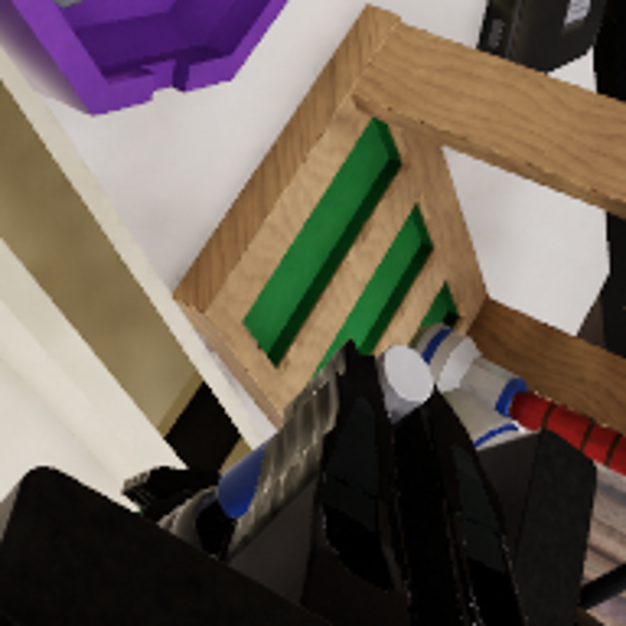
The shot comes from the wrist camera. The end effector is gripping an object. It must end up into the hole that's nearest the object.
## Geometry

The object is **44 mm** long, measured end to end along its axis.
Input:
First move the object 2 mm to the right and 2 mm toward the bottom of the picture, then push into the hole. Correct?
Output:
No. Swing the object's rear end 10° to the left and 9° toward the bottom of the picture, pivoting on its leading end. Then make that move, and guide it straight in.
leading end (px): (237, 496)
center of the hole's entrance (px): (227, 526)
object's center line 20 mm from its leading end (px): (310, 444)
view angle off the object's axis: 40°
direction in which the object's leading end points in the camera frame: [-0.60, 0.58, 0.56]
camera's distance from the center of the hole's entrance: 22.9 cm
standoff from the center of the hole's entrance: 10 mm
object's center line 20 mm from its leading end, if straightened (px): (288, 461)
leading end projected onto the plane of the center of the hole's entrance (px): (214, 512)
